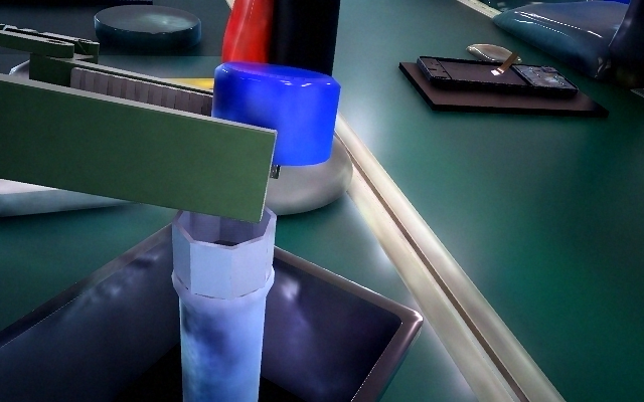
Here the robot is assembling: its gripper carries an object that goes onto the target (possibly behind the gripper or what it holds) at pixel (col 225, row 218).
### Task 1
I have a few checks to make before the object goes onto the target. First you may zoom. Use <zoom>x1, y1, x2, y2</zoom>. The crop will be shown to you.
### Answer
<zoom>80, 0, 400, 320</zoom>
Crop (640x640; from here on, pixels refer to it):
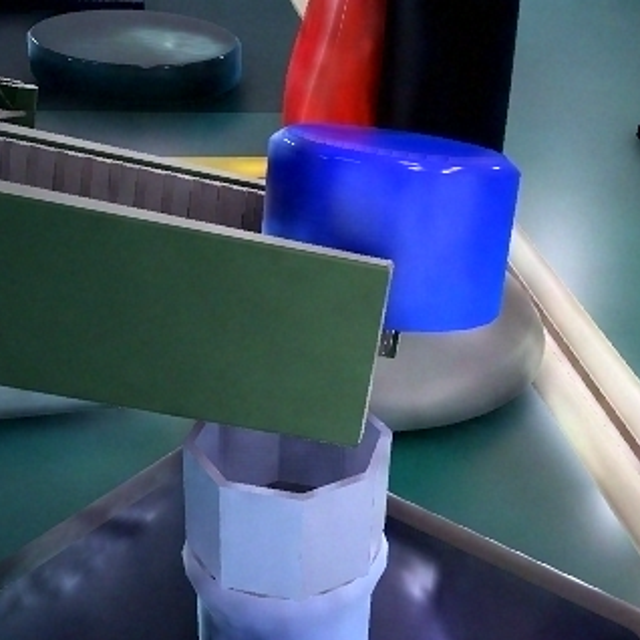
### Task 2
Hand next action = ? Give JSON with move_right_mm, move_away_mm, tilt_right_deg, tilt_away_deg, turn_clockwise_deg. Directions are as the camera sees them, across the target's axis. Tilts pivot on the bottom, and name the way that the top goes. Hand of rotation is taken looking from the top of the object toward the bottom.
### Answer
{"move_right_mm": -11.8, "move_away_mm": -12.3, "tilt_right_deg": -3, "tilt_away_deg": -13, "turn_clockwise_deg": 0}
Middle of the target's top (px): [289, 437]
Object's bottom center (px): [380, 295]
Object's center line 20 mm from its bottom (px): [396, 154]
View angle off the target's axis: 55°
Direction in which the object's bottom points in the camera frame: [-0.14, 0.93, 0.33]
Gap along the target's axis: 16.6 mm
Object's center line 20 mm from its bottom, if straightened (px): [389, 162]
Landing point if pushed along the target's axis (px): [373, 393]
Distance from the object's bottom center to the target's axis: 17.0 mm
